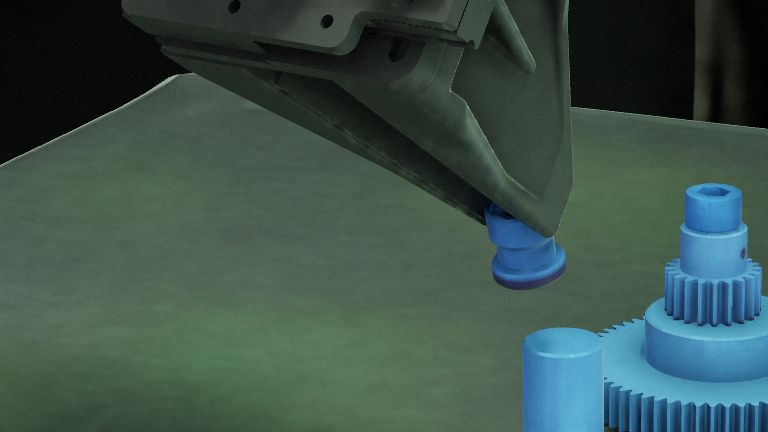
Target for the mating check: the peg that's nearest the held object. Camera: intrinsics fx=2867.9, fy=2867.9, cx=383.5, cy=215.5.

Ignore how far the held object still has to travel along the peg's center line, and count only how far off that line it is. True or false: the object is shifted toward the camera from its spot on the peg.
True
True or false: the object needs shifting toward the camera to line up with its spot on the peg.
False
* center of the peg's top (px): (563, 340)
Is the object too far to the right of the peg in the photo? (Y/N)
N
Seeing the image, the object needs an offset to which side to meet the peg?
The right
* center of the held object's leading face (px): (530, 272)
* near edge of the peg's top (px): (563, 355)
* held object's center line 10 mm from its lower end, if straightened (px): (530, 222)
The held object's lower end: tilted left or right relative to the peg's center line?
right
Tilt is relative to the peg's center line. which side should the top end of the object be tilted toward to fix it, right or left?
right
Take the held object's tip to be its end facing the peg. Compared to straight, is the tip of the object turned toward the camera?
No
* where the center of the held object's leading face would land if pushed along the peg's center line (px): (530, 351)
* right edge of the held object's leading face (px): (567, 267)
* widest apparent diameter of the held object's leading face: 75 px
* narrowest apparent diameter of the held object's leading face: 36 px
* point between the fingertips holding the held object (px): (528, 201)
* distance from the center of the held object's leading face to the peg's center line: 0.0087 m
